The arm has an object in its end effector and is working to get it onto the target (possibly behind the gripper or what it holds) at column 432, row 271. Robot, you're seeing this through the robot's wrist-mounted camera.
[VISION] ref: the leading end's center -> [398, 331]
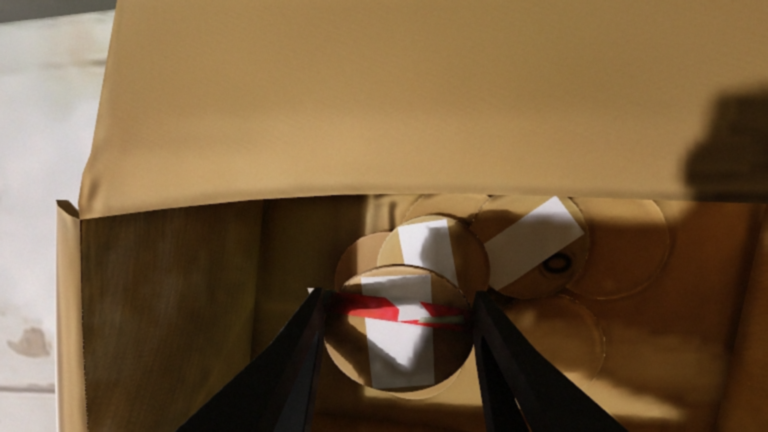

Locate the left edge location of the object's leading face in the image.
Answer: [324, 327]
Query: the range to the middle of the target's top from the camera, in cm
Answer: 17.7 cm
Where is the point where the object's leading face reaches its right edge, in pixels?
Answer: [474, 335]
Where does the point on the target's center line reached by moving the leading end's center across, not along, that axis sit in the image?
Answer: [433, 305]
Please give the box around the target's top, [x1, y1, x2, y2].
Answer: [376, 215, 491, 325]
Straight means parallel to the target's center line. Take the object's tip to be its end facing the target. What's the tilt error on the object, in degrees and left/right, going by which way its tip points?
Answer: 6° left
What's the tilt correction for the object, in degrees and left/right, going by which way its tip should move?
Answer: 6° right
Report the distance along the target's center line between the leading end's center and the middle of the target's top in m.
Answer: 0.046 m
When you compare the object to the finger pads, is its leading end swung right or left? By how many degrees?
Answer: Hard to tell from this view: probably between 13° left and 26° right. A closer look or another angle would help.
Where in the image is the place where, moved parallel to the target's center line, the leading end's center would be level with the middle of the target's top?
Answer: [406, 290]
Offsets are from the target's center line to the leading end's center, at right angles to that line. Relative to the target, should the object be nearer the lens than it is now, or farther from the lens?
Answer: Nearer
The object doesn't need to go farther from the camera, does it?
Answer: No, it doesn't.
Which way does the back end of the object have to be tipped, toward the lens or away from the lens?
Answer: Toward the lens
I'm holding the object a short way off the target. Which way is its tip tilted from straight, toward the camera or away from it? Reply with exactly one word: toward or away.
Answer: toward
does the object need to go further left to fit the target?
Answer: no
